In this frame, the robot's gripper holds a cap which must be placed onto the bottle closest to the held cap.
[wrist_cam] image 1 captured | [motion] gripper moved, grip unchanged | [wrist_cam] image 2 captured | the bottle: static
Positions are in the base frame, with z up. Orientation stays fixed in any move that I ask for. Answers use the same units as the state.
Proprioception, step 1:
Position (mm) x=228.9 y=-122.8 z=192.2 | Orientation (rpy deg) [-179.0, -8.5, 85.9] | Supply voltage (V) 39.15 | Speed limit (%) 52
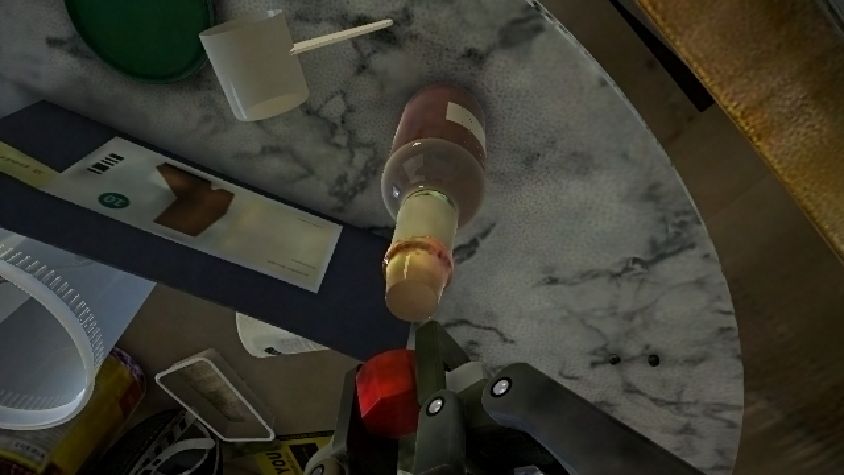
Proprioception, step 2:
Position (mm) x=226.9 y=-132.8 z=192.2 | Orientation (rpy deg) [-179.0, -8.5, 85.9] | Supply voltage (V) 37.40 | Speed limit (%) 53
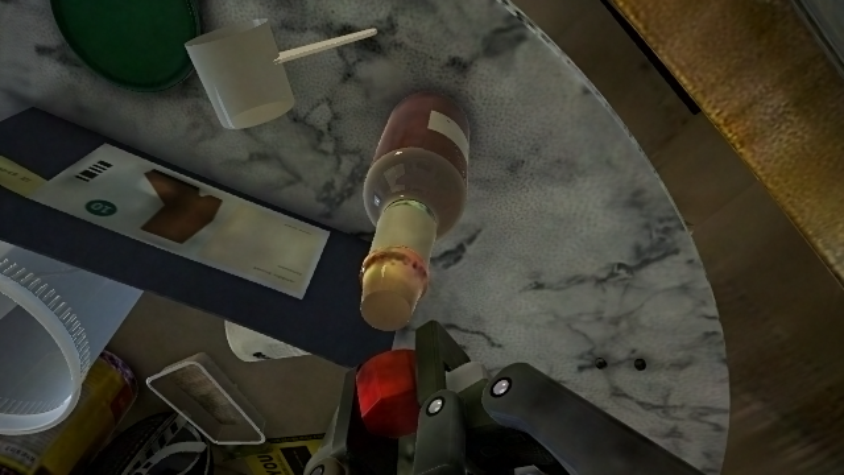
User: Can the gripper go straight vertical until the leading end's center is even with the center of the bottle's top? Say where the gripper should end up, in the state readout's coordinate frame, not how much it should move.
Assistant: x=226.9 y=-132.8 z=165.4
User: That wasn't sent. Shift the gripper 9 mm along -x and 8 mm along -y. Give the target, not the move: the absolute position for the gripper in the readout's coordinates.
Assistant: x=217.9 y=-140.8 z=192.2
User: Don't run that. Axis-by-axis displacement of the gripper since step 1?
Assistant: x=-2.0 y=-10.0 z=0.0
